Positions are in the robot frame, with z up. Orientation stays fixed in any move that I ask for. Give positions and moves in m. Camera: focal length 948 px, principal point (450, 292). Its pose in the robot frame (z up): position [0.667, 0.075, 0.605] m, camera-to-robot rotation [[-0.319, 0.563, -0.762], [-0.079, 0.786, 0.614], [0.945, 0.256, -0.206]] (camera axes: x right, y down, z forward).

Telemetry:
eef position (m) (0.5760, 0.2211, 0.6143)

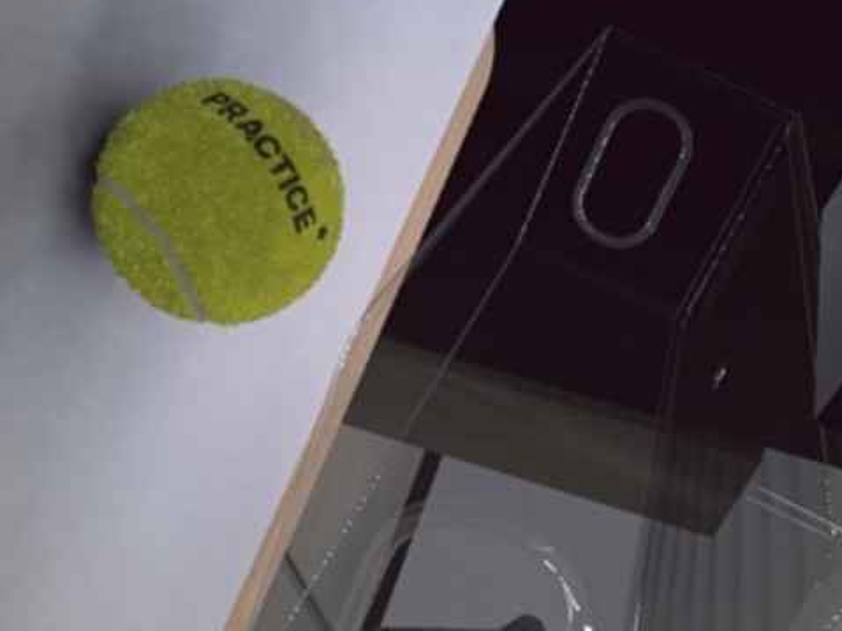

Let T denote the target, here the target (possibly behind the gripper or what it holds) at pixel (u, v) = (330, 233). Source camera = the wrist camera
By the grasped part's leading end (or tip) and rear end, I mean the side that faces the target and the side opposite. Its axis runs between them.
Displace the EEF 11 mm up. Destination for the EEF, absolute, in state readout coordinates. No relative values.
(0.5760, 0.2211, 0.6253)
